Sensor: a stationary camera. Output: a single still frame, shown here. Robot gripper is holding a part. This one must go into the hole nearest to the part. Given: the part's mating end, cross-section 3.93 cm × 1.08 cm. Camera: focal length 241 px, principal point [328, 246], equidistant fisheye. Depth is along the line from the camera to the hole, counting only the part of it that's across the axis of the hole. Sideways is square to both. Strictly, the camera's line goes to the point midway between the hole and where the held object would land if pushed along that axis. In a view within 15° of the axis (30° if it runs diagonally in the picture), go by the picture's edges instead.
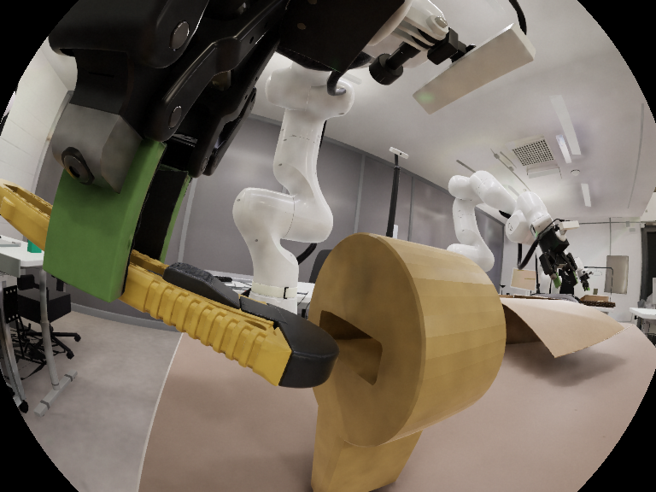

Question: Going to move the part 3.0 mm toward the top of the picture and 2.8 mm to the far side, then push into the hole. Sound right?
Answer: Not yet. Swing the part's rear end 13° toward the bottom of the picture and 5° to the far side, pivoting on its leading end. Roll it 4° counterclockwise, as seen from its rear end. Then make that move, and push it straight in.
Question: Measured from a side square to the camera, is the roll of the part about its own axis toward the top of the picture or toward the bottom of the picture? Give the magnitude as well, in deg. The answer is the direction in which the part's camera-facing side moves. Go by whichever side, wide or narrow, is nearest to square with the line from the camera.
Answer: 20° down
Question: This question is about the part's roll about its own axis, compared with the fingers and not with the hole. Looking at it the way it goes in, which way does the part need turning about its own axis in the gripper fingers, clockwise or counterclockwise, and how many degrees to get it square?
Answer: 2° clockwise
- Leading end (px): [328, 350]
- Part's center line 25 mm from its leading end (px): [250, 329]
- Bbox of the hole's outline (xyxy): [317, 307, 384, 389]
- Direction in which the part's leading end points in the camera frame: [0.85, 0.38, 0.36]
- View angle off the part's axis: 61°
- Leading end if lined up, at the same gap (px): [324, 341]
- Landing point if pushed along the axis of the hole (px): [347, 349]
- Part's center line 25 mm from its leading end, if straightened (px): [246, 348]
